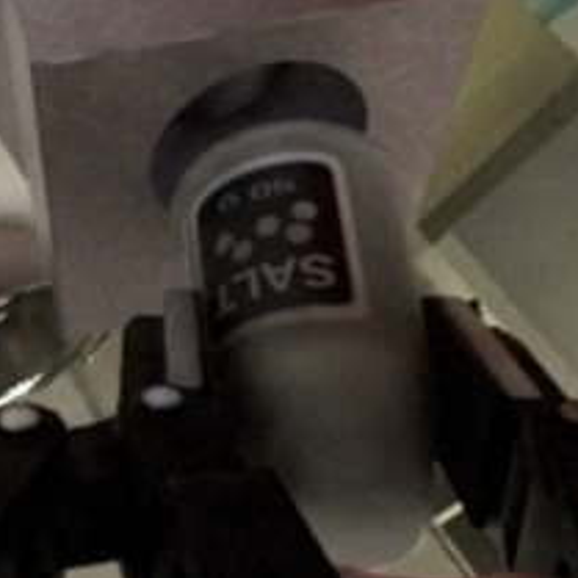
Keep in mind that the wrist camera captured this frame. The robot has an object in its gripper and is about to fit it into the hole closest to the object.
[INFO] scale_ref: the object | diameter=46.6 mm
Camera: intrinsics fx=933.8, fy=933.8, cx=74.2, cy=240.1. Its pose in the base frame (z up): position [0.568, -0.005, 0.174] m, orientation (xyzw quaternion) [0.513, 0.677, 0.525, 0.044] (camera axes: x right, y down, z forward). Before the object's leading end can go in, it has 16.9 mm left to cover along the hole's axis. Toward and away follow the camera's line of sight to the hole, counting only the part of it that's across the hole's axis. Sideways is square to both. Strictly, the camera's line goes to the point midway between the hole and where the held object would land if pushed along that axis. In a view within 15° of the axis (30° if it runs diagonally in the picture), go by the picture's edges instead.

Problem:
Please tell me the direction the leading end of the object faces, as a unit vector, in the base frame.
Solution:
[-0.07, 0.56, -0.82]
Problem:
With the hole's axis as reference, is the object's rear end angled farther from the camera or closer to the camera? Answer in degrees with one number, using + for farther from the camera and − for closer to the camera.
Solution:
-9
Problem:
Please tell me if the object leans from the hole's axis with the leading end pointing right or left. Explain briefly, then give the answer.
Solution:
Leading end at (287, 207)
50 mm back along its center line: (318, 420)
If it were straight, that would be at (390, 424)
The difference has a component of 62.5 px left
At about 6.24 px/mm, that's 62.5 / 6.24 = 10.0 mm
Its rear end leans asin(10.0 / 50) = 12° that way, so its leading end points right
So: right
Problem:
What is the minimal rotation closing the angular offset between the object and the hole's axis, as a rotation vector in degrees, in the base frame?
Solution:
[-14, -4, -1]
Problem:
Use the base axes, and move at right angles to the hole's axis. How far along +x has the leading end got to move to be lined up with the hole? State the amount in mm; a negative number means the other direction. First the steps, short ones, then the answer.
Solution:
Move right ≈ -0.3 mm, along [-0.82, 0.54, 0.20]
Move farther from the camera ≈ 0.4 mm, along [0.58, 0.76, 0.28]
x: -0.3 × -0.82 + 0.4 × 0.58 = 0.5 mm
So: 0.5
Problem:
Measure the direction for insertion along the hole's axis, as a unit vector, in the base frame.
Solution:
[0.00, 0.35, -0.94]
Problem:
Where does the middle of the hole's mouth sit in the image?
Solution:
(258, 152)
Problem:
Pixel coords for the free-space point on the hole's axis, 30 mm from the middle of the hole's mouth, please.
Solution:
(309, 258)
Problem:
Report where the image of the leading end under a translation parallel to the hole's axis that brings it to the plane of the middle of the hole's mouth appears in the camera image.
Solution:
(259, 150)
